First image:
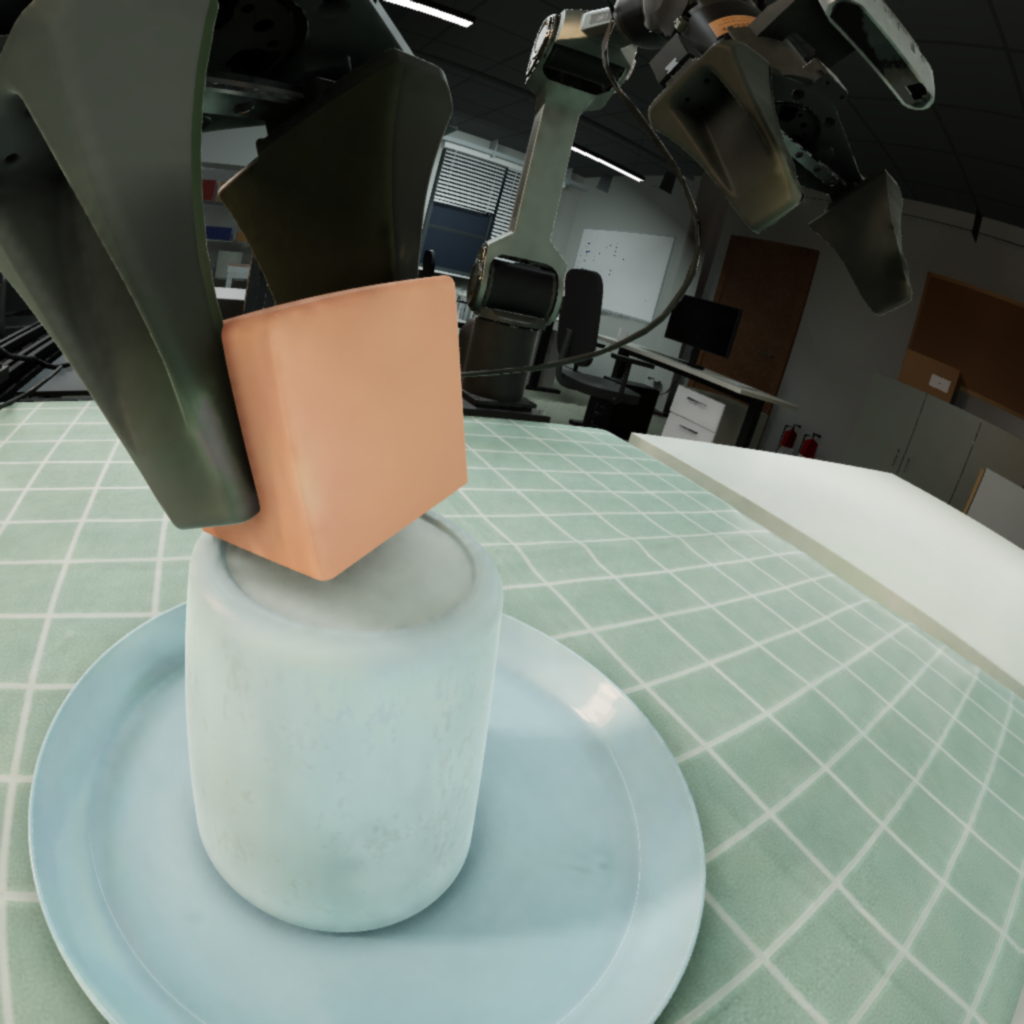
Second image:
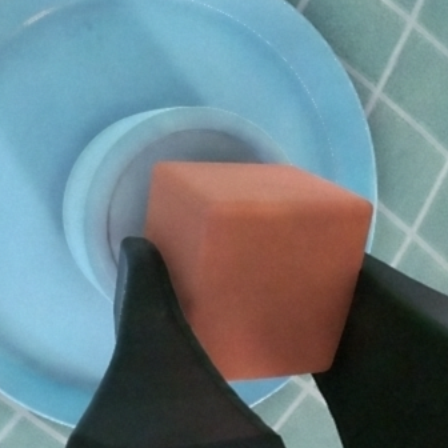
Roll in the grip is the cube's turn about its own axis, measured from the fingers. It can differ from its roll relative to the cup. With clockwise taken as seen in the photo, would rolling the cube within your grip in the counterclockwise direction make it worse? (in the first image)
No
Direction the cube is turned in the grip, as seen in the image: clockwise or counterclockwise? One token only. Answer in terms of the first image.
clockwise
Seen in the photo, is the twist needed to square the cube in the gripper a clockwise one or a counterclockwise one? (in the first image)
It's a counterclockwise twist.
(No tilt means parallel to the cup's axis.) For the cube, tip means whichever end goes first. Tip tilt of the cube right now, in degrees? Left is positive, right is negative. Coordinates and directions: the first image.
-17°
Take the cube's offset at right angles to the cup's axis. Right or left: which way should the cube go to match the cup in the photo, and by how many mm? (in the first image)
Right, 3.6 mm
